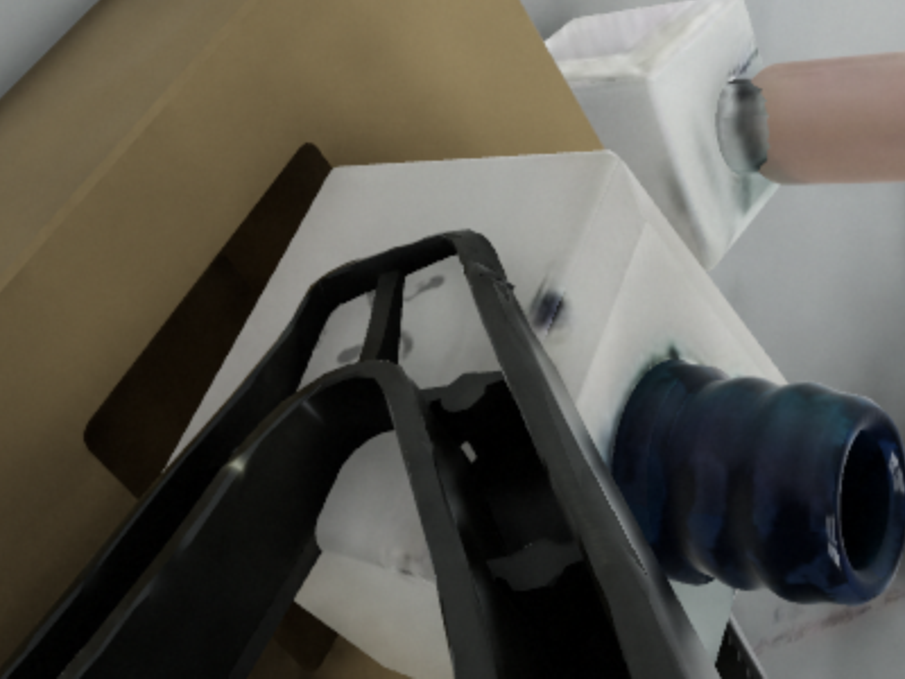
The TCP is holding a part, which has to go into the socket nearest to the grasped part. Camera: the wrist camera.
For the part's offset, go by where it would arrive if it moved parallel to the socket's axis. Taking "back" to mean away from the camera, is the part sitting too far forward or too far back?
too far back
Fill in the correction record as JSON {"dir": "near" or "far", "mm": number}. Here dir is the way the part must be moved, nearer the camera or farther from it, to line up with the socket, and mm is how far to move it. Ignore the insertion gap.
{"dir": "near", "mm": 2}
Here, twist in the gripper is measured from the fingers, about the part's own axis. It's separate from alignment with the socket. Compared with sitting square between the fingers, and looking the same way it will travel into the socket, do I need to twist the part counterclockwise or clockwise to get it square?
clockwise
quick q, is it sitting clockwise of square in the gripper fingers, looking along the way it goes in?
no
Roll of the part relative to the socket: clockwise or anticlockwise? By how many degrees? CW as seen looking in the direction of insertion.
Anticlockwise, 8°
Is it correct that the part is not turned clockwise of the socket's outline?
Yes
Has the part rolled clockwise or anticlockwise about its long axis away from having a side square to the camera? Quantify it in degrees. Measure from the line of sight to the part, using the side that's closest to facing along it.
Clockwise, 24°
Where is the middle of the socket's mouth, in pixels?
(311, 403)
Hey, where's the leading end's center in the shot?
(357, 416)
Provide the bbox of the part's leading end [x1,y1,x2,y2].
[141, 160, 516, 670]
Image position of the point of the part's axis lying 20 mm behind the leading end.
(559, 450)
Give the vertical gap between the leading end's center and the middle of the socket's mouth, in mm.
3 mm
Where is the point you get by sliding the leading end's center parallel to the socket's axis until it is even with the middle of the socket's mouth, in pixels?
(331, 412)
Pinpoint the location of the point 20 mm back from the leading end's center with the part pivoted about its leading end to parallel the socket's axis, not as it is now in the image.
(560, 450)
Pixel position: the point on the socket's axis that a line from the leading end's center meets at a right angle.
(336, 407)
